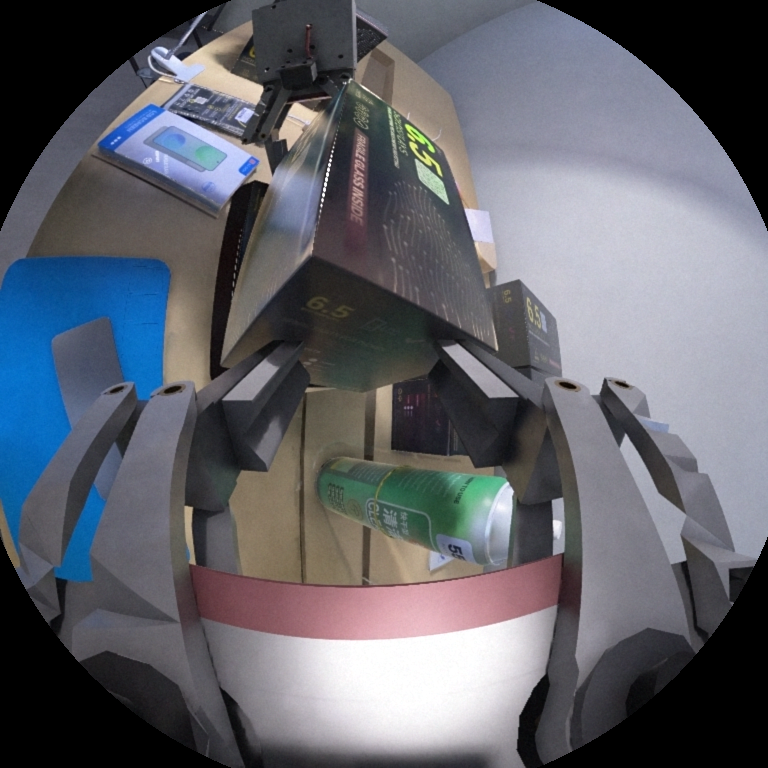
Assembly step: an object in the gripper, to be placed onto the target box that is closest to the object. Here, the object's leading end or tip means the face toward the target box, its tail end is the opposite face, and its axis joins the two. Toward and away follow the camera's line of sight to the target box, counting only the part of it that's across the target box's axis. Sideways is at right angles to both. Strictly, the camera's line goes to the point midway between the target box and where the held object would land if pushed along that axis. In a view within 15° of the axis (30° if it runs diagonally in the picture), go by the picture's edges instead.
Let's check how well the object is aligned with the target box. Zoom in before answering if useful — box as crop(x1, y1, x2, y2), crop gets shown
crop(160, 100, 550, 490)
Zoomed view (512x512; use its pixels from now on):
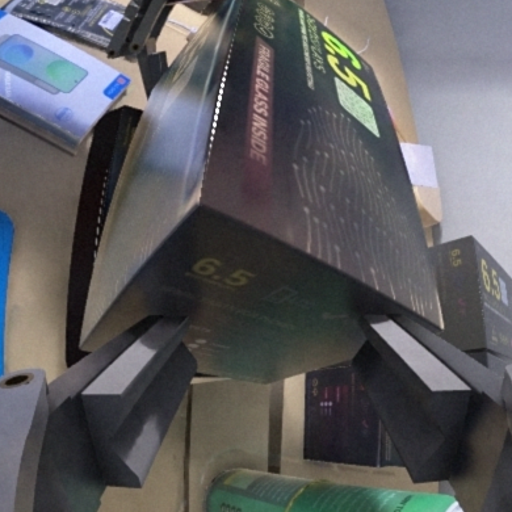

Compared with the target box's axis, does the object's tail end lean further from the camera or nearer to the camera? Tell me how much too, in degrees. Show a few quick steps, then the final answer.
If it were straight, the object would be seen about 39° from end-on
It's seen about 46° from end-on
Its tail end leans 46 - 39 = 7° further from the camera, so its leading end points nearer to the camera
Answer: Further, 7°

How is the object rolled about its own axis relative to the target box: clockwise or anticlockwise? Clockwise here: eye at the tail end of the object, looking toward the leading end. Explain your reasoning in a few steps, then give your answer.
Across its leading end, its midline runs from [117, 182] to [265, 243]
Matched to the target box, that would run from [114, 193] to [265, 232]
So it's rolled about 9° clockwise
Answer: Clockwise

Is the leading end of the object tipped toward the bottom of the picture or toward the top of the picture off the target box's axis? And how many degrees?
Down, 5°

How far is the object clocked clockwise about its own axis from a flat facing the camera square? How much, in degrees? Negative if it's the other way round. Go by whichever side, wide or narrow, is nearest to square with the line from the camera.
-28
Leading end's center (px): [197, 213]
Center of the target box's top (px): [177, 231]
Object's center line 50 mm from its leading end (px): [254, 158]
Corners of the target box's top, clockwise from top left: [122, 103], [242, 144], [246, 377], [91, 378]
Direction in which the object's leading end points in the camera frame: [-0.68, 0.21, 0.70]
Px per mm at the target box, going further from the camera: 1.4
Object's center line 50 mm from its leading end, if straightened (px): [254, 169]
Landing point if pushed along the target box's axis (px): [176, 231]
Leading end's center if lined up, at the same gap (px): [198, 214]
